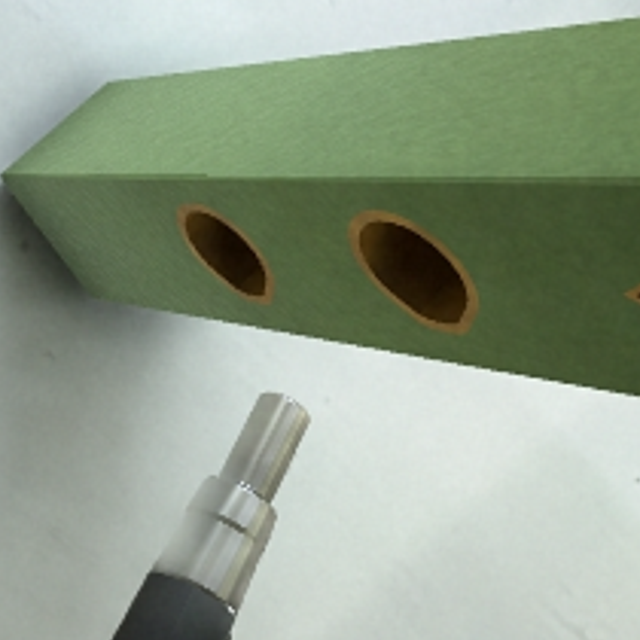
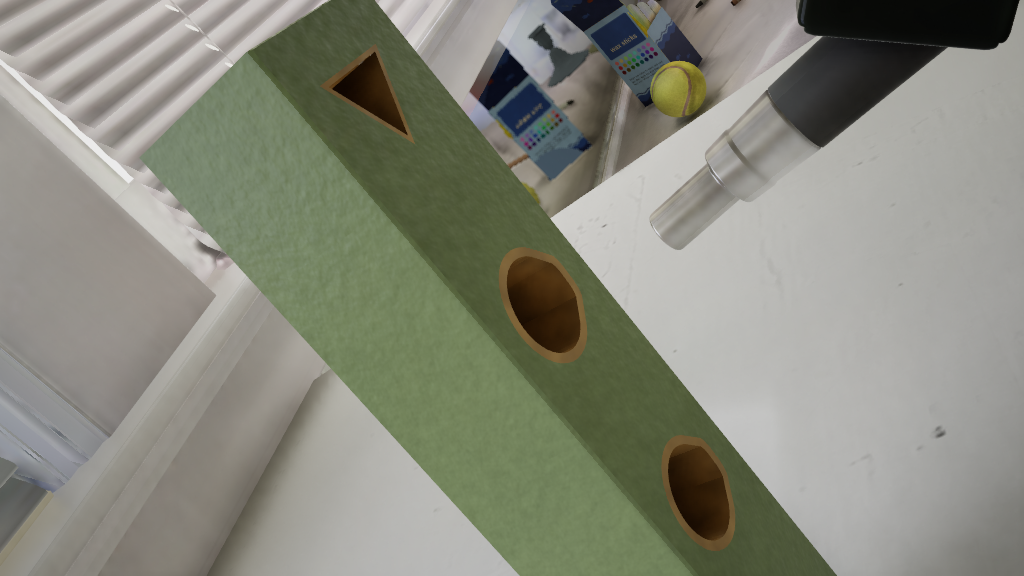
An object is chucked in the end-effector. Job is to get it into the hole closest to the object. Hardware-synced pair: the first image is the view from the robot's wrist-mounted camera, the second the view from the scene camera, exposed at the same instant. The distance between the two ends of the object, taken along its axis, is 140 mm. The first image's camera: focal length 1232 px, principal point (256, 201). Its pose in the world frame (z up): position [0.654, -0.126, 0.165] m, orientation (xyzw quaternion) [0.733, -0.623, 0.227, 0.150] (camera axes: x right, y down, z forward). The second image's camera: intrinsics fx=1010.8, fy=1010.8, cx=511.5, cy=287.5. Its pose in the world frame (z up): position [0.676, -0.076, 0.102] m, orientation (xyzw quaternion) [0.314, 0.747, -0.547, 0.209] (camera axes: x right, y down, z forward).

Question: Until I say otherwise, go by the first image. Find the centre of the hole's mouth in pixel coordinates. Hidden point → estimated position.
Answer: (413, 273)
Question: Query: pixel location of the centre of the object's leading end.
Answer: (285, 406)
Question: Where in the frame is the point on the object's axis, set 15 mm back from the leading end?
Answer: (223, 531)
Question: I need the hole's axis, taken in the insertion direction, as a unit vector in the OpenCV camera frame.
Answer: [0.64, -0.64, 0.44]
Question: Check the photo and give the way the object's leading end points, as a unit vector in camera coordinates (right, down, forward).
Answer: [0.43, -0.77, 0.48]
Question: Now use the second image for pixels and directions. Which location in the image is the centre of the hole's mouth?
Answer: (545, 302)
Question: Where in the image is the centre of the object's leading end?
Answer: (664, 233)
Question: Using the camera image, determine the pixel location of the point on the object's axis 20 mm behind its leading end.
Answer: (781, 130)
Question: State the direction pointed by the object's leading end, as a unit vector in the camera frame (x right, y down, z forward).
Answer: [-0.65, 0.61, 0.46]
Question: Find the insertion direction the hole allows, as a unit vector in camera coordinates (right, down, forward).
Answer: [-0.70, 0.40, 0.59]
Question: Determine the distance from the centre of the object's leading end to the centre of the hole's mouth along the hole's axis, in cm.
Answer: 2.35
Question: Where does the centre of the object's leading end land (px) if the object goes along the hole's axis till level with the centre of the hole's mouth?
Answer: (536, 303)
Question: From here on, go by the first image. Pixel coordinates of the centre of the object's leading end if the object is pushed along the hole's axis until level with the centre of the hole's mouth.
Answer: (412, 262)
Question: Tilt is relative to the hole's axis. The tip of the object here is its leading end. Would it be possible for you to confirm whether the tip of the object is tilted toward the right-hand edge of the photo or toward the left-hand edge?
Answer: It is tilted toward the left-hand edge.
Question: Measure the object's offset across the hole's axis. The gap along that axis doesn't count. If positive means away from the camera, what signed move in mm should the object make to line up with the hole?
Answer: +2.0 mm
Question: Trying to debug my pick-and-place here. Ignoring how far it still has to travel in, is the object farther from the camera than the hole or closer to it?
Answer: Closer
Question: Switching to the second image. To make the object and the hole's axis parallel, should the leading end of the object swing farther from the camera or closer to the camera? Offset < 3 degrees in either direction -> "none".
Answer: Farther
